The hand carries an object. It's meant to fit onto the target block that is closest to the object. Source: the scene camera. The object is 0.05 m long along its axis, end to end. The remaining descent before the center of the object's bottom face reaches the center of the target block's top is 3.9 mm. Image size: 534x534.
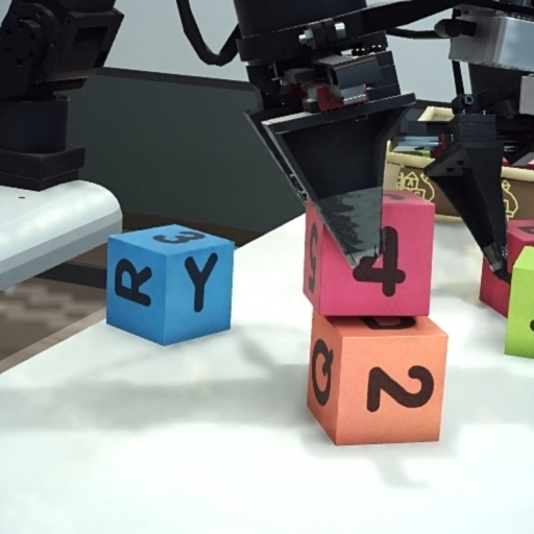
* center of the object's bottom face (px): [363, 304]
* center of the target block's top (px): [378, 318]
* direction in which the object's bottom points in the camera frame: [-0.03, 0.98, 0.18]
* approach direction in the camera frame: [-0.05, 0.96, 0.26]
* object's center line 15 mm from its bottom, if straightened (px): [366, 273]
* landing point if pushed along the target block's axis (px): [363, 312]
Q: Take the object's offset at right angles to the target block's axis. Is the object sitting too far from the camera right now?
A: Yes
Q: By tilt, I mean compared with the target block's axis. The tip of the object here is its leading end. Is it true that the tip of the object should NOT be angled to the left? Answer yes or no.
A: no
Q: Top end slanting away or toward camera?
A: away
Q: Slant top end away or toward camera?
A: toward
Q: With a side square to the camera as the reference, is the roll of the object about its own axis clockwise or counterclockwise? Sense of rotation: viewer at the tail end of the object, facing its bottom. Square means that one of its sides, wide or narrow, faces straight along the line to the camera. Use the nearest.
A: counterclockwise
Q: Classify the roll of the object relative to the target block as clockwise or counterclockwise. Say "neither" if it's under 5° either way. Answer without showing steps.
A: clockwise
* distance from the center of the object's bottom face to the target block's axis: 10.8 mm
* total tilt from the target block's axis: 5°
